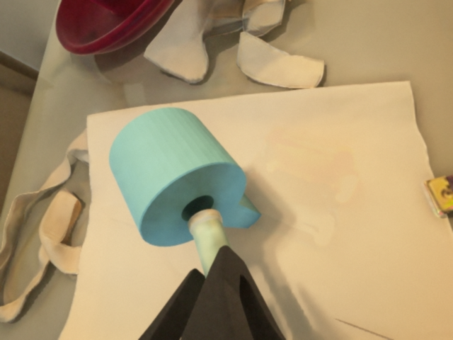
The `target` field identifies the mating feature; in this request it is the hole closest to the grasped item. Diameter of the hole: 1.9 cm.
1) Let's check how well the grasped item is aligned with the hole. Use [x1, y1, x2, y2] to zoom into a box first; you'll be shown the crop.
[160, 170, 260, 270]
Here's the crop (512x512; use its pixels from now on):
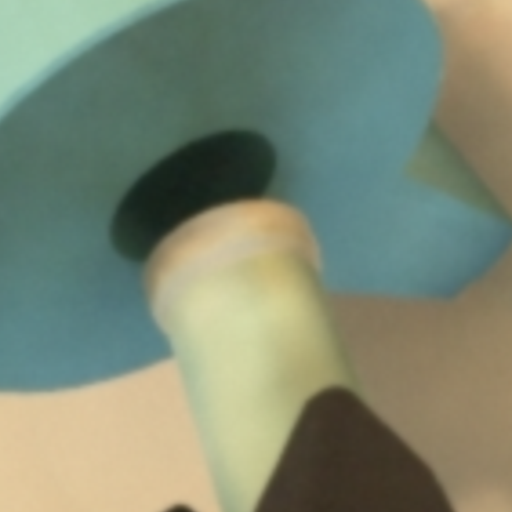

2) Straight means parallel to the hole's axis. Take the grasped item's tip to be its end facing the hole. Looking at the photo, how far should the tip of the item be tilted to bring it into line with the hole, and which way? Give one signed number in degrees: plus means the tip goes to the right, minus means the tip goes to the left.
-12°

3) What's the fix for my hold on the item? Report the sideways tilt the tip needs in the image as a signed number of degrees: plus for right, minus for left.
-12°

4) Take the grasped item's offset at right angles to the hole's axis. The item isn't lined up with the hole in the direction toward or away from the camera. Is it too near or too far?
Too far

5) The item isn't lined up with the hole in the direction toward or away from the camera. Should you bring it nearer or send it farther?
Nearer

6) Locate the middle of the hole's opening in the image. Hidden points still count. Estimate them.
[195, 197]

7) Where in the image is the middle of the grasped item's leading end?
[224, 249]

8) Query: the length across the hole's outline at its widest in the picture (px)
189 px

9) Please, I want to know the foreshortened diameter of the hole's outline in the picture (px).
96 px

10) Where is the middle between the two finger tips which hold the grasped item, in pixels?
[293, 491]

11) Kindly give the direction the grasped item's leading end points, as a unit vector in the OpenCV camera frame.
[-0.33, -0.70, 0.63]

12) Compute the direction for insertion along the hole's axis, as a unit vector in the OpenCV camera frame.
[-0.52, -0.65, 0.55]

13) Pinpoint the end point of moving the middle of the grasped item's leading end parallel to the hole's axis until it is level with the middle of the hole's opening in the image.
[208, 224]
